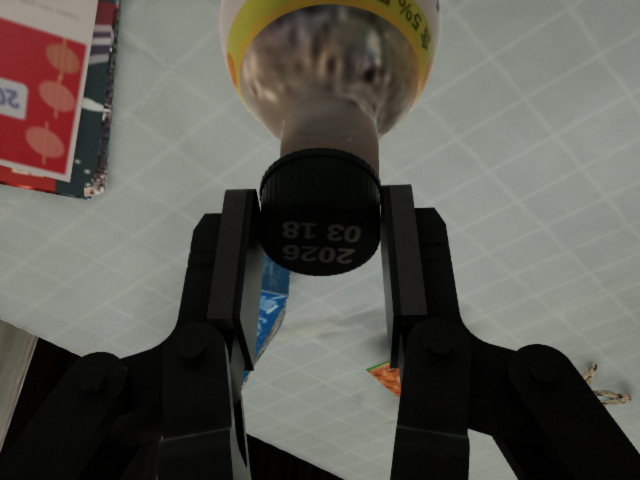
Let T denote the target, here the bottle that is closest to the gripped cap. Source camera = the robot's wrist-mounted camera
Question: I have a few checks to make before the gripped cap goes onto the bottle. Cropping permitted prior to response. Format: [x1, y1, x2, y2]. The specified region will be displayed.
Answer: [200, 70, 420, 290]
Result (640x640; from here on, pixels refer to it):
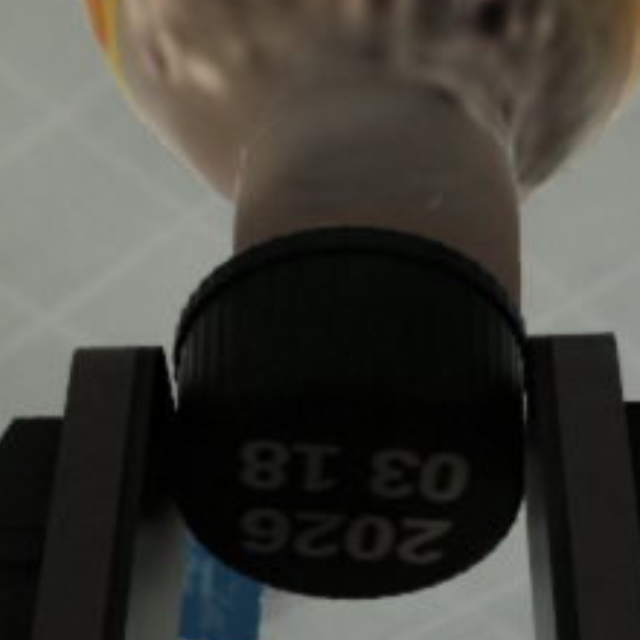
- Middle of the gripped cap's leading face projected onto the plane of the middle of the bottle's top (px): (351, 332)
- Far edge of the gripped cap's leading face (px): (352, 465)
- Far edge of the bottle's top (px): (375, 408)
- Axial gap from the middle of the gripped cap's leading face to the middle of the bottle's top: 2.4 mm
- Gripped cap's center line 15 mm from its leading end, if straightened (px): (350, 487)
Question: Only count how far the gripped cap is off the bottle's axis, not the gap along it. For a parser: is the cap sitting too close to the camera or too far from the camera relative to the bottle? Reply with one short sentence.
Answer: It is too far from the camera.
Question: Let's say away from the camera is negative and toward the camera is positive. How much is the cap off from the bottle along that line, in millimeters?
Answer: -2.7 mm
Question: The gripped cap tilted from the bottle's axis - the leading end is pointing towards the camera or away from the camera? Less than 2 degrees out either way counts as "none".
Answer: none
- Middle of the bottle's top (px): (376, 310)
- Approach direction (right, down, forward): [0.01, -0.78, 0.63]
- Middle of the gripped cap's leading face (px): (351, 352)
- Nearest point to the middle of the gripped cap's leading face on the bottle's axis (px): (376, 331)
